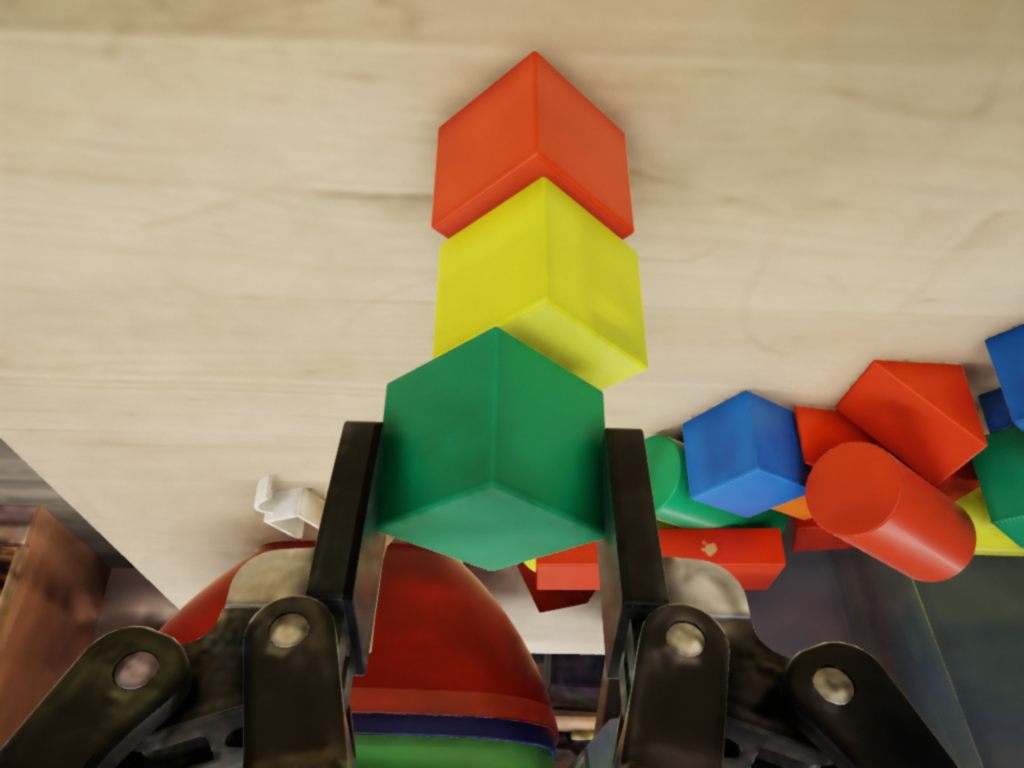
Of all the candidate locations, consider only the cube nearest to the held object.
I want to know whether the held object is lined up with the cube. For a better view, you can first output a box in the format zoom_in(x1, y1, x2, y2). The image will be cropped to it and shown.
zoom_in(280, 130, 780, 630)
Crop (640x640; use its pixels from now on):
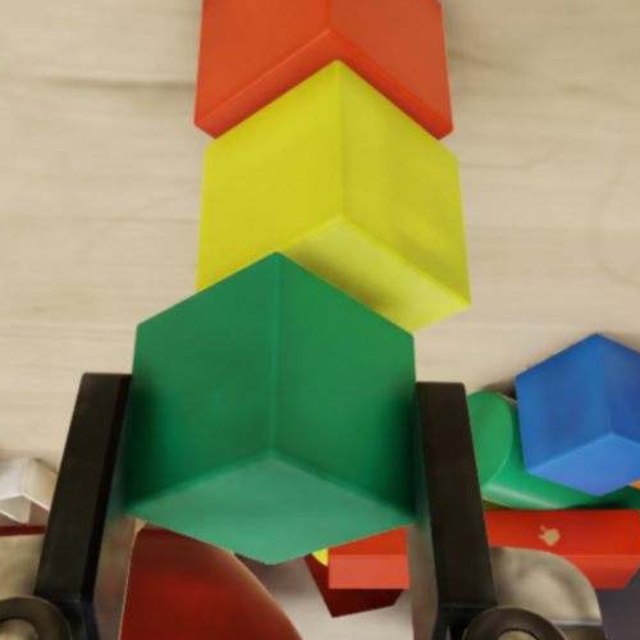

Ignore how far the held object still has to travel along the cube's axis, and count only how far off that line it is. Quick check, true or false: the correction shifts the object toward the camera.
True

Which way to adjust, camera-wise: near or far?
Near.

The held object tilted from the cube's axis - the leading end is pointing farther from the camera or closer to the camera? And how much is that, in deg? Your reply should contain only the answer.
0°

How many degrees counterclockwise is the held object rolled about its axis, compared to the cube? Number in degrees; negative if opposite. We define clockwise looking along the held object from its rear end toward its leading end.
0
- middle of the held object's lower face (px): (275,328)
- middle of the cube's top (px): (334,303)
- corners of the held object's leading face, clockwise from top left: (134,323), (277,246), (416,333), (274,393)
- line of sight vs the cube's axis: 57°
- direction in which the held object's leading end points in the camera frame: [0.01, -0.86, 0.52]
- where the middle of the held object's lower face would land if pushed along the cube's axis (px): (276,311)
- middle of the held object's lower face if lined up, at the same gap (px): (334,320)
